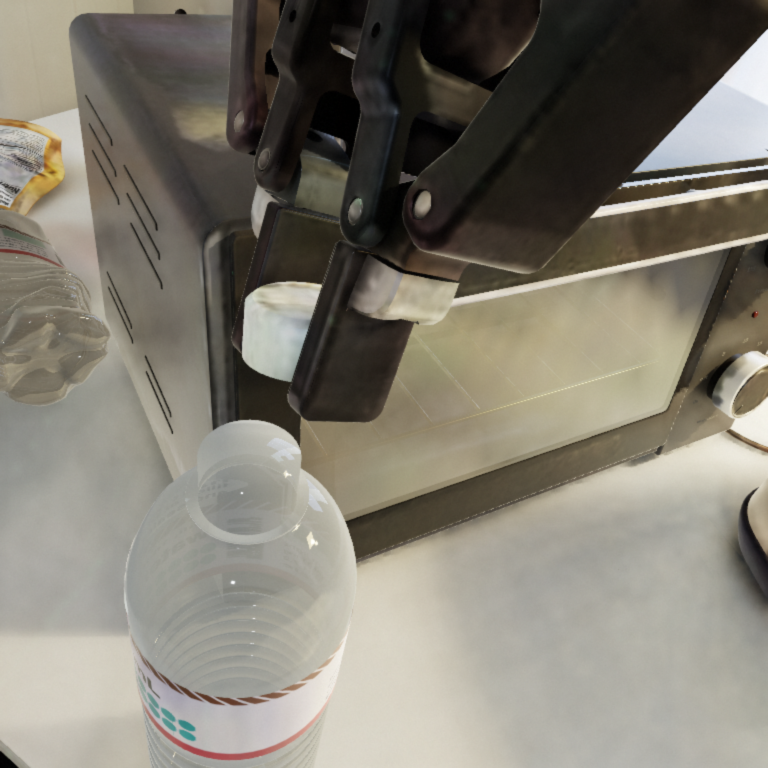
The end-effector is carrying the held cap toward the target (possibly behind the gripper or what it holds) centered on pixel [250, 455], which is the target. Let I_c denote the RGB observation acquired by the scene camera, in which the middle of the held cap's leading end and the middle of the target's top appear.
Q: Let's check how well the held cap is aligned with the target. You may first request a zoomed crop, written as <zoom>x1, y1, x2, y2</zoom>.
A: <zoom>170, 250, 490, 570</zoom>
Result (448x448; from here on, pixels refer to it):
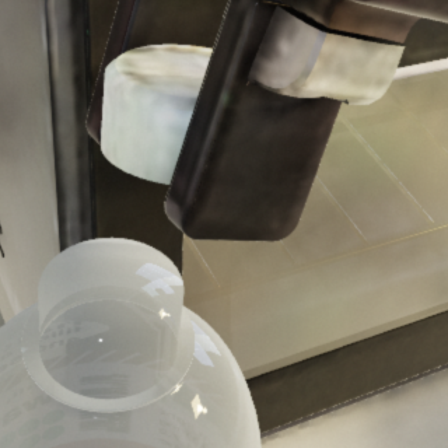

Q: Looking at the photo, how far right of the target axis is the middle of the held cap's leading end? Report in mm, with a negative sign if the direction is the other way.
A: 10.1

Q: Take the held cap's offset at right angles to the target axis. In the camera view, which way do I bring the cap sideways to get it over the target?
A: To the left

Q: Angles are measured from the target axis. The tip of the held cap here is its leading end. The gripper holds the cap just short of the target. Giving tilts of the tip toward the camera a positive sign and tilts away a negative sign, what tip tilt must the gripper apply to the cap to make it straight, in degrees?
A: -15.0°

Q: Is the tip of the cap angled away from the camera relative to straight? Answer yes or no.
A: no

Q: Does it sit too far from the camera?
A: Yes.

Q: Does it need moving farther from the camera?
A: No.
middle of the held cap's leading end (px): (184, 150)
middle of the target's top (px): (112, 288)
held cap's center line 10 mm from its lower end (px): (189, 93)
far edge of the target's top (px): (117, 237)
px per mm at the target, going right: 6.1
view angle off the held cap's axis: 65.4°
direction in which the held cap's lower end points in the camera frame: [-0.14, 0.89, 0.44]
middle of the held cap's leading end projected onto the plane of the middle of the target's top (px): (175, 238)
